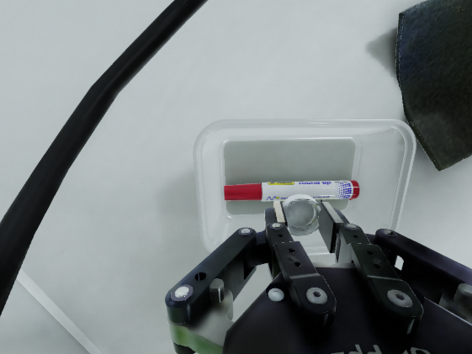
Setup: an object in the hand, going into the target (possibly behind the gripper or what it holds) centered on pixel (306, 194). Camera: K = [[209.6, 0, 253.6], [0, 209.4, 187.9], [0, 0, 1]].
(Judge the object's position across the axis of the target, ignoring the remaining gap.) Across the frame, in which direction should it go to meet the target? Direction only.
right
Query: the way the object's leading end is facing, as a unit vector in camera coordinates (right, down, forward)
[0.03, -0.33, 0.94]
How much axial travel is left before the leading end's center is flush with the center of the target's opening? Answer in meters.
0.0041 m
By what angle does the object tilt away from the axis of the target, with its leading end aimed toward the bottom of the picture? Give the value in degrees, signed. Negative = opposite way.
-2
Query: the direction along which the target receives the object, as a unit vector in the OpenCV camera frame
[-0.09, -0.29, 0.95]
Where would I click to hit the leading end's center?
(299, 212)
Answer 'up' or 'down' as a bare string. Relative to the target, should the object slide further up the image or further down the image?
up
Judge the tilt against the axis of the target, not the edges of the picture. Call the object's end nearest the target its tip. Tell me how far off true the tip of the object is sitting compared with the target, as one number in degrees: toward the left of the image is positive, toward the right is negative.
-7°
